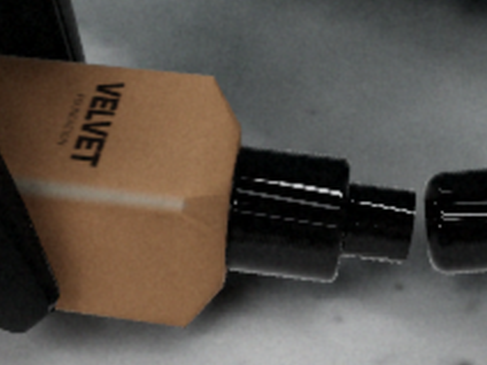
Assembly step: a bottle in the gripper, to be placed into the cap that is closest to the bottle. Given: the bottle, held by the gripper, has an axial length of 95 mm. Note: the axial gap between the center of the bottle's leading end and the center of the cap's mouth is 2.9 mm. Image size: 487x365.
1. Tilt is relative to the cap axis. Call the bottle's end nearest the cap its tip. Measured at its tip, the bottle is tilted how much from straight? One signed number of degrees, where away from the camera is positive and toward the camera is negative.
+11°
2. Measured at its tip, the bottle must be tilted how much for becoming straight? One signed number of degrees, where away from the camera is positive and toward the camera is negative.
-11°
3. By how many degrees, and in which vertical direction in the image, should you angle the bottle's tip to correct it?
12° up
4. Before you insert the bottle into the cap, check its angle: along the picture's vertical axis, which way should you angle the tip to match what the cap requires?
Up
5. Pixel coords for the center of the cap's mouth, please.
(427, 224)
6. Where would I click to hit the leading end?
(409, 226)
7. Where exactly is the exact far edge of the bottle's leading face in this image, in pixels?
(404, 225)
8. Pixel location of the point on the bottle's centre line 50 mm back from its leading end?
(84, 188)
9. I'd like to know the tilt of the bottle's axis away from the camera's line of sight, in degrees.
83°
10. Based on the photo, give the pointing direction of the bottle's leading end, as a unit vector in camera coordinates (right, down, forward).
[0.99, 0.12, -0.04]
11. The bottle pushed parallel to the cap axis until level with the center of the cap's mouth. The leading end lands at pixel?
(428, 224)
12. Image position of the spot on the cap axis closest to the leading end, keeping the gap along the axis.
(407, 225)
